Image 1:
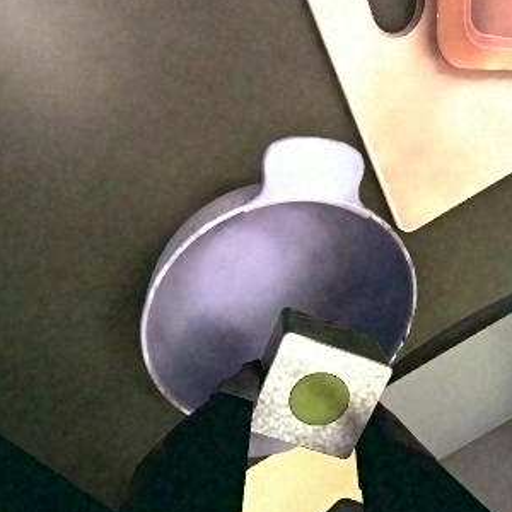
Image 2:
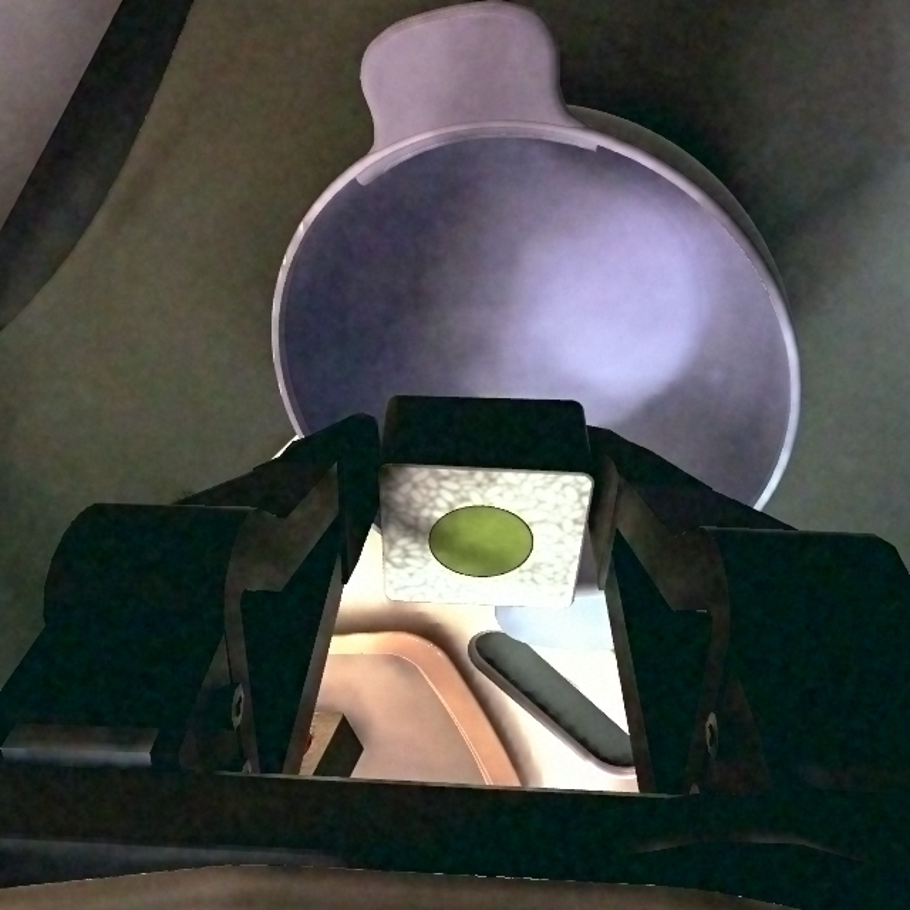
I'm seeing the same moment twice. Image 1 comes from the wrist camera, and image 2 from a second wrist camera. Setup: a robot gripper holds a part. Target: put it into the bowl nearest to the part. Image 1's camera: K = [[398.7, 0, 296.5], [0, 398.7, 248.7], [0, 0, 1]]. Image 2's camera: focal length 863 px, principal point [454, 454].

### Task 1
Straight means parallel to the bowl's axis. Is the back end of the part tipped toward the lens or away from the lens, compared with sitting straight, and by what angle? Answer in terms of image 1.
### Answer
Toward the lens, 15°
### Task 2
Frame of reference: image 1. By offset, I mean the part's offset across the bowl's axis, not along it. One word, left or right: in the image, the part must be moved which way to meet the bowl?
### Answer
left
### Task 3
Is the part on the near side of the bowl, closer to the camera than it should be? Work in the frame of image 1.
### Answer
Yes
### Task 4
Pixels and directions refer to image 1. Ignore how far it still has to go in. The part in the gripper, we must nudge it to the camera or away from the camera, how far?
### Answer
Away from the camera, 1.4 mm.
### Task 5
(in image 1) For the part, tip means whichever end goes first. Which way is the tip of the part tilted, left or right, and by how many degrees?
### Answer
Right, 7 degrees
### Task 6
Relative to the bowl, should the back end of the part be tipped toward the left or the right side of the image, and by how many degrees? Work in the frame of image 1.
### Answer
Toward the right side, 7 degrees
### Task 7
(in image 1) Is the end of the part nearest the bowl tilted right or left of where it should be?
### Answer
right
